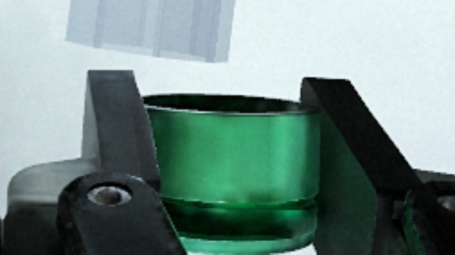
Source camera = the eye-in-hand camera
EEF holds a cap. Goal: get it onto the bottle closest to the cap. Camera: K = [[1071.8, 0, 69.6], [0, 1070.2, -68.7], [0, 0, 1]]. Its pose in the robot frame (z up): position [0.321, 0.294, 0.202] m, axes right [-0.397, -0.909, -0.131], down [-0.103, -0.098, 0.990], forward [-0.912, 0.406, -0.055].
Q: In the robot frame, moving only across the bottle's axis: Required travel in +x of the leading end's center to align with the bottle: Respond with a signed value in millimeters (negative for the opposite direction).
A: 5.0
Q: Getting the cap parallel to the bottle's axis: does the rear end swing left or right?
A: Left
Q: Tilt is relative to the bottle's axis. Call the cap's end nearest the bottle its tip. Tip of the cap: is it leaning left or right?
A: Left.
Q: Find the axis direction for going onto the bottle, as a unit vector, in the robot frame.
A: [0.00, 0.00, -1.00]
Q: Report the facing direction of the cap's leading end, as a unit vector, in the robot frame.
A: [0.04, 0.10, -0.99]
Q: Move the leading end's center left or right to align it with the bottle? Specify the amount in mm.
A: 12.2 mm left
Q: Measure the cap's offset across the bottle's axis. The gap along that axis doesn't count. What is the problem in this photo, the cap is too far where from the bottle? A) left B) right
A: B
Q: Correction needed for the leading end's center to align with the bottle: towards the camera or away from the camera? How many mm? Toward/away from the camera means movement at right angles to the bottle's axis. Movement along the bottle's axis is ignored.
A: Unclear from this view: probably between 8.0 mm towards and 12.0 mm away. I'd look again from closer, or from another side.
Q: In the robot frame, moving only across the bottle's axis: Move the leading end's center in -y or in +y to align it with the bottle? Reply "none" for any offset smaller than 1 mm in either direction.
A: +y
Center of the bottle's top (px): (146, 51)
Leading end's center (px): (220, 102)
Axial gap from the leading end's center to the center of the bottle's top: 6.2 mm
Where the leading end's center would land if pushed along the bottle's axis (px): (225, 62)
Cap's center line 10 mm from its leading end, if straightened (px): (212, 167)
